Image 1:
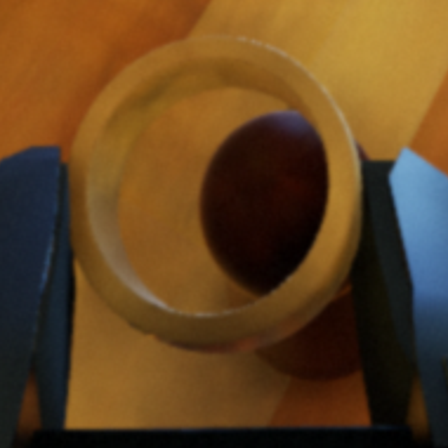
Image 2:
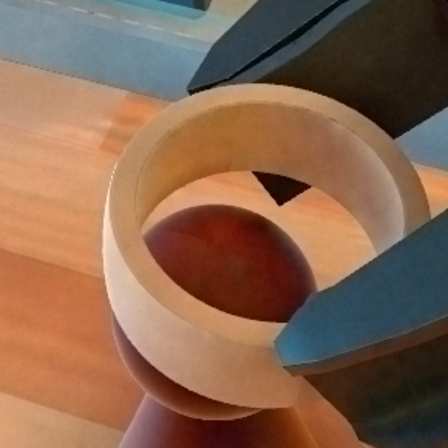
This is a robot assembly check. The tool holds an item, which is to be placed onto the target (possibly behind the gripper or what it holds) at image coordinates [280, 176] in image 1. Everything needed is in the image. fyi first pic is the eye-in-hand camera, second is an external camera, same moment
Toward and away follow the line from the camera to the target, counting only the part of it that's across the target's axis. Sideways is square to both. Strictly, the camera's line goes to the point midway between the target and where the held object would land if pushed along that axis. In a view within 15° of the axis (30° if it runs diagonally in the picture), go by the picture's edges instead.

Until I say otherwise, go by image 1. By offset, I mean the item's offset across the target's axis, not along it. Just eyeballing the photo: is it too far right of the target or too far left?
It's too far left.

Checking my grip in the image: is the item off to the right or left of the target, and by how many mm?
Left, 8.9 mm

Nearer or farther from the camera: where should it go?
farther

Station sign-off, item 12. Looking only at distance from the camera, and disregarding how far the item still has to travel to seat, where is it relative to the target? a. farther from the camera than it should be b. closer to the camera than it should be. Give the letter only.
b

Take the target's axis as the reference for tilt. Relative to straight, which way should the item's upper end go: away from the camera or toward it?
Its upper end should go away from the camera.

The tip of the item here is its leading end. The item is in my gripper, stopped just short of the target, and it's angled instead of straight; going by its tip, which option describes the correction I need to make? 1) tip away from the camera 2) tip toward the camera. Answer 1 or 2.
2

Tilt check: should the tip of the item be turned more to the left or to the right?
left

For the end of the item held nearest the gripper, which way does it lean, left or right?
left
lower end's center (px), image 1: (226, 199)
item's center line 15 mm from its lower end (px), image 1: (205, 179)
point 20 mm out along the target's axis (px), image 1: (266, 133)
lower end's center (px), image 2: (256, 272)
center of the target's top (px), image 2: (214, 246)
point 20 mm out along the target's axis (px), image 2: (212, 155)
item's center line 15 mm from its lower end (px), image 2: (269, 207)
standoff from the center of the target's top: 3.6 mm
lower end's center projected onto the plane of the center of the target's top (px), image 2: (256, 287)
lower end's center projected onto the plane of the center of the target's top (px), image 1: (230, 206)

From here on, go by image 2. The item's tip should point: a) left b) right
b

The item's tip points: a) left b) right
a
